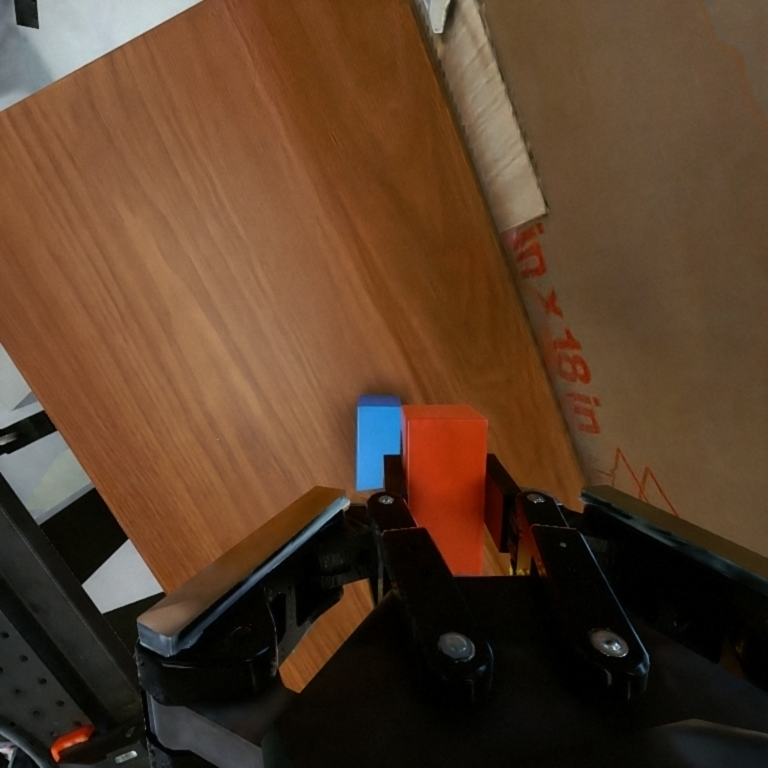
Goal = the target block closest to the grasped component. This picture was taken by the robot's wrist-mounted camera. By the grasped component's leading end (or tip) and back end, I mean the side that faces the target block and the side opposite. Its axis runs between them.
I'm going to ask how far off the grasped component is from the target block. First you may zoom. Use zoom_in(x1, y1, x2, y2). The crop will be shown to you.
zoom_in(240, 320, 590, 670)
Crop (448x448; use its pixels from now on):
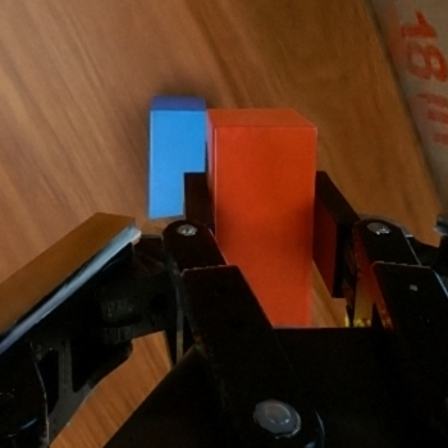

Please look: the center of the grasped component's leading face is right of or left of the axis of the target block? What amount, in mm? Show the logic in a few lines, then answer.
Leading end at [248, 195], target block at [177, 166]
Gap along the axis ≈ 86.1 mm
Pushed straight on, it lands at [226, 120]
Its miss has a component of 54.6 px right
Scale that way ≈ 1.97 px/mm
Offset = 54.6 / 1.97 = 27.7 mm
=> Right, 27.7 mm

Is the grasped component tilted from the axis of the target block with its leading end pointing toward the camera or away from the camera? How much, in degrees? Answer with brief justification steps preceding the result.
If it were straight, the grasped component would be seen about 26° from end-on
It's seen about 21° from end-on
Its back end leans 26 - 21 = 5° toward the camera, so its leading end points away from the camera
=> Away, 5 degrees

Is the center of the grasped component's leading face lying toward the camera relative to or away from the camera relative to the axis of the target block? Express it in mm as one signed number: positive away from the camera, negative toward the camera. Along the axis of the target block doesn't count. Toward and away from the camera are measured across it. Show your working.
Leading end at [248, 195], target block at [177, 166]
Gap along the axis ≈ 86.1 mm
Pushed straight on, it lands at [226, 120]
Its miss has a component of 40.5 px toward the camera
Scale that way ≈ 1.87 px/mm
Offset = 40.5 / 1.87 = 21.7 mm
=> -21.7
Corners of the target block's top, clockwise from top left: [149, 109], [207, 110], [203, 221], [147, 220]
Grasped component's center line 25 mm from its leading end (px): [260, 223]
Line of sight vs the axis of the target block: 22 degrees
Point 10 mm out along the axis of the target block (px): [176, 174]
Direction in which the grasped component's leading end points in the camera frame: [-0.01, -0.12, 0.99]
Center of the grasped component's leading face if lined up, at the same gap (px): [174, 260]
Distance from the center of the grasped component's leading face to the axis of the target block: 35.2 mm
